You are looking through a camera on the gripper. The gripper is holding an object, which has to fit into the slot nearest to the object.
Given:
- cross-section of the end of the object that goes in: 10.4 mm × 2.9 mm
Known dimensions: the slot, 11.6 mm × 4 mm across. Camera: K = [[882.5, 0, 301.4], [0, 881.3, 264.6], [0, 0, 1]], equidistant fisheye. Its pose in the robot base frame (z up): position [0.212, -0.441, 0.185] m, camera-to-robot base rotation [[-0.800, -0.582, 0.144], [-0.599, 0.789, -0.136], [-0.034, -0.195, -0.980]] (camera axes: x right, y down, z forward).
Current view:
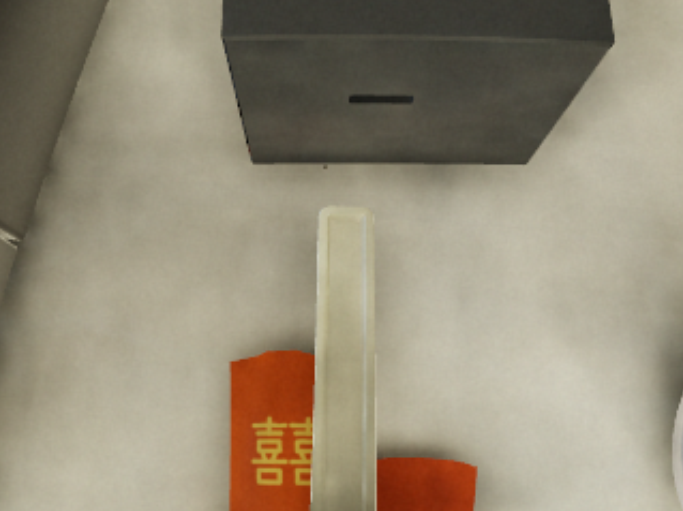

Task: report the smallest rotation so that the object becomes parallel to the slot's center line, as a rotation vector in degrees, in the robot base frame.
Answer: [-1, -1, 1]
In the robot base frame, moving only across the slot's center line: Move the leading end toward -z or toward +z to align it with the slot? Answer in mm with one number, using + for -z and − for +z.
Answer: -1.7
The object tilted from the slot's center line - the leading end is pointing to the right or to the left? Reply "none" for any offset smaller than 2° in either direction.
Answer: none
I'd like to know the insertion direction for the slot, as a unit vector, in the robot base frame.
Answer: [0.60, -0.80, 0.00]
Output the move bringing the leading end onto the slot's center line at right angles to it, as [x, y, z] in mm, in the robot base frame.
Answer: [-5.2, -3.9, 1.7]
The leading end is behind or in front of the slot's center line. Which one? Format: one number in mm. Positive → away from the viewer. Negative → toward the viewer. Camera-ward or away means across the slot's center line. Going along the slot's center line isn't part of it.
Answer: 1.4
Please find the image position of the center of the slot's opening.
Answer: (381, 99)
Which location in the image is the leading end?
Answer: (346, 208)
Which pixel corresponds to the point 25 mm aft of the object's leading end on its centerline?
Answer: (344, 352)
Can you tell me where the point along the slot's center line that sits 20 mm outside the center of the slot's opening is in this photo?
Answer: (384, 207)
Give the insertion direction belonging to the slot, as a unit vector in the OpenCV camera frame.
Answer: [0.00, -0.98, 0.20]
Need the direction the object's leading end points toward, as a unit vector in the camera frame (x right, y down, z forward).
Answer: [0.02, -0.98, 0.22]
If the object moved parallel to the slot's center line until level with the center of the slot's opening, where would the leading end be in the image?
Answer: (344, 103)
